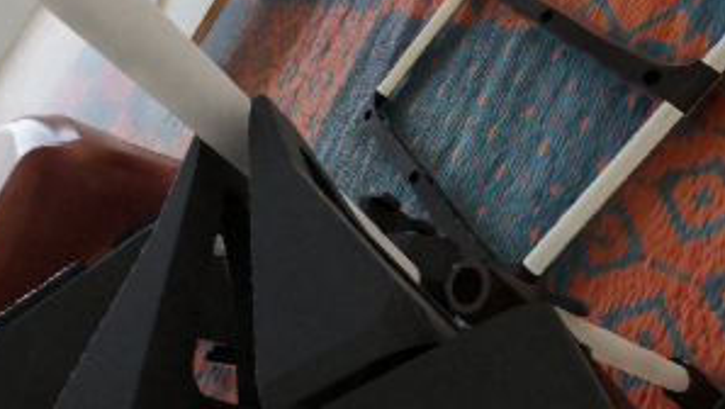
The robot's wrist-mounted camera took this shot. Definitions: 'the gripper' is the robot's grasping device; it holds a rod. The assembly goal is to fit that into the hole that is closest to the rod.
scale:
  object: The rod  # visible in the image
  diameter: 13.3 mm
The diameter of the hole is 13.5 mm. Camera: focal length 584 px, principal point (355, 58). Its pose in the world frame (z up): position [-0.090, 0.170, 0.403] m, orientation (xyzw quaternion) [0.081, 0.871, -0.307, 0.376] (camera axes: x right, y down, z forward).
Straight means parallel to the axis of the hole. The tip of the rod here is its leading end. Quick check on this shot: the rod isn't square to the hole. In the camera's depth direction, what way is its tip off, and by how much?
Away from the camera, 17°
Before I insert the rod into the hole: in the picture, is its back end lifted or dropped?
Lifted
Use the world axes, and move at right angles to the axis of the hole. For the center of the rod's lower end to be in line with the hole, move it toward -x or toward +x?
-x
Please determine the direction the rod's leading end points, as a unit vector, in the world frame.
[0.34, 0.03, -0.94]
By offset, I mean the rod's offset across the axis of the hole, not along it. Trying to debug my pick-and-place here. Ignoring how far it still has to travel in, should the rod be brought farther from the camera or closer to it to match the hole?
Closer
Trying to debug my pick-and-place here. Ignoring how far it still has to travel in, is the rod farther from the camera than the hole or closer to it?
Farther
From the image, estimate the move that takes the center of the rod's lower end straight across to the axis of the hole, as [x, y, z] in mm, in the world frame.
[-8.7, -3.7, 0.0]
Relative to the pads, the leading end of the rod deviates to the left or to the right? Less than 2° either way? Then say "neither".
neither
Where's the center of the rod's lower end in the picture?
(401, 280)
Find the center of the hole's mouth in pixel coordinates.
(467, 285)
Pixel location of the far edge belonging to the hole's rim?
(453, 280)
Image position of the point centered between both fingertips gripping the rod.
(243, 125)
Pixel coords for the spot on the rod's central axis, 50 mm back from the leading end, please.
(337, 221)
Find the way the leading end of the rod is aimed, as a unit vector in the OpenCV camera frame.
[0.42, 0.60, 0.68]
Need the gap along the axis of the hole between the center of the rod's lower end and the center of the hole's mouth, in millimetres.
26.1 mm
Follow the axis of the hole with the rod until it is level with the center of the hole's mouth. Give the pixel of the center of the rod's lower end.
(448, 299)
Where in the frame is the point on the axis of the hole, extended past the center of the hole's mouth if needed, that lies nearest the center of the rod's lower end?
(421, 265)
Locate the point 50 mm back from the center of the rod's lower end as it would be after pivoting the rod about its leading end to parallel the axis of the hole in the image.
(291, 234)
